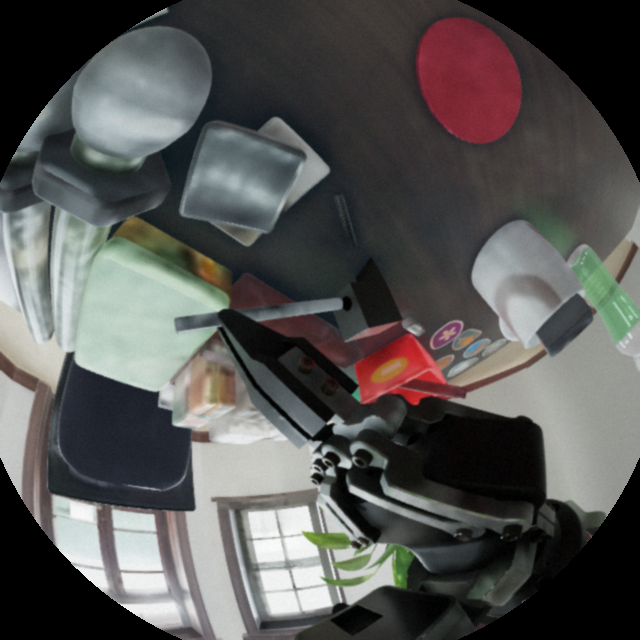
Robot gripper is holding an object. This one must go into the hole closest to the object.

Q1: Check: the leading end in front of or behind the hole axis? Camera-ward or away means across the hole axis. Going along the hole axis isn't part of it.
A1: In front
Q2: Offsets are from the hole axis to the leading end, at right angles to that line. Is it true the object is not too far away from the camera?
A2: Yes
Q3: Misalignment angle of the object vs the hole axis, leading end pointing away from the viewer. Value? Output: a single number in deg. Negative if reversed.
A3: 0
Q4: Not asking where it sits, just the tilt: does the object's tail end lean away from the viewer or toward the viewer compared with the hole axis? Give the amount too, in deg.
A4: 0°
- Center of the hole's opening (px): (346, 303)
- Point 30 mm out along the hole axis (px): (302, 308)
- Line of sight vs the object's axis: 50°
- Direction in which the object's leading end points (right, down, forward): [0.81, -0.13, 0.58]
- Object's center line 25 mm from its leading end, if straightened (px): (300, 308)
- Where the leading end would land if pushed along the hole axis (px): (351, 302)
